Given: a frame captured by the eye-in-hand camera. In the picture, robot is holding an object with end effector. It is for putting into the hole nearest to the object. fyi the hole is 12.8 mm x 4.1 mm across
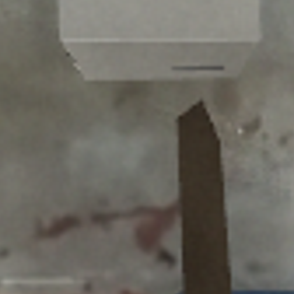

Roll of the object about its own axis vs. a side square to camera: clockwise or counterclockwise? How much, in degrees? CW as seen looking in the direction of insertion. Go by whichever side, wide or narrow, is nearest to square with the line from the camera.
Hard to tell from this view: somewhere between 31 degrees clockwise and 7 degrees counterclockwise. A closer look or another angle would help.
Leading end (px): [197, 99]
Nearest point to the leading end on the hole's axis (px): [200, 102]
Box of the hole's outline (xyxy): [171, 65, 226, 70]
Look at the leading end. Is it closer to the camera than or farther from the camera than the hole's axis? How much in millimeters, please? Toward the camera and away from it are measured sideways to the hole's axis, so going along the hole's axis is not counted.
Hard to tell from this view: probably between 15.0 mm closer and 1.0 mm closer. I'd look again from closer, or from another side.
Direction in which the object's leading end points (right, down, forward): [-0.06, -1.00, -0.02]
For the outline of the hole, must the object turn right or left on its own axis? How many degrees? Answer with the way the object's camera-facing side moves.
Can't tell exactly from this view: somewhere between 47 degrees left and 9 degrees left. A closer look or another angle would help.
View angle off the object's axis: 80 degrees
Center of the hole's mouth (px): [198, 68]
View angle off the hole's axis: 76 degrees
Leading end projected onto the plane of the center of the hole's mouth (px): [196, 64]
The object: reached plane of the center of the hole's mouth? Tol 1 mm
No
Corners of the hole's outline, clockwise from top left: [172, 66], [226, 65], [224, 70], [171, 70]
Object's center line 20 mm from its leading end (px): [202, 185]
